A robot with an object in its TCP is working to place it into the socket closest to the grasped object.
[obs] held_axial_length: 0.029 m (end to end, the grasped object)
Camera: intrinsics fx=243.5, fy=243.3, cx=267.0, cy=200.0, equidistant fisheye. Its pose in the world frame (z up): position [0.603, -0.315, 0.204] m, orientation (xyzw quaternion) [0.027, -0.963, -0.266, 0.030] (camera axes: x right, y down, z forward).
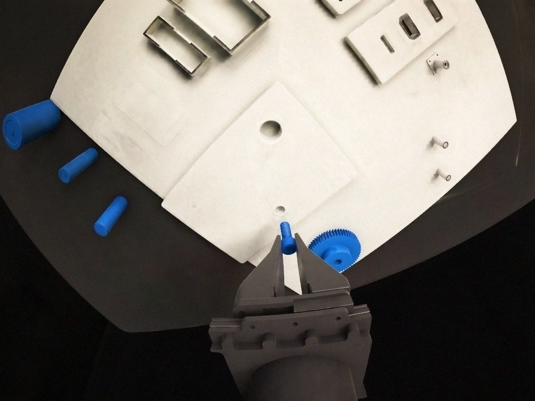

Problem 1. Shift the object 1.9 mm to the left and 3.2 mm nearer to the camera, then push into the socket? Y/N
No. Swing the object's back end 5° nearer to the camera, pivoting on its leading end. Then make that move, and push it straight in.

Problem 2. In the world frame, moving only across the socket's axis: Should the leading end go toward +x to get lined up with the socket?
yes

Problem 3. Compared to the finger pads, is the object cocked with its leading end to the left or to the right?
left

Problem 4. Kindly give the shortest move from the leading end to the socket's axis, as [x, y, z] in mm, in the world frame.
[2.6, -2.7, 0.0]

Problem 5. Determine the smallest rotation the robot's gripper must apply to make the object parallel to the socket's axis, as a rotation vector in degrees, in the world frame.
[5, 2, 0]

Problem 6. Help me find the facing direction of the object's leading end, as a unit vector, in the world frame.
[0.03, -0.09, -1.00]
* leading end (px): (284, 224)
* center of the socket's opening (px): (280, 210)
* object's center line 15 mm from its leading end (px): (287, 237)
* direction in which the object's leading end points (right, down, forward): [-0.07, -0.59, 0.81]
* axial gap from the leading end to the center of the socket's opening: 18.6 mm
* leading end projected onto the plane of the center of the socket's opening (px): (282, 212)
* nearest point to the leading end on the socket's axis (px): (282, 222)
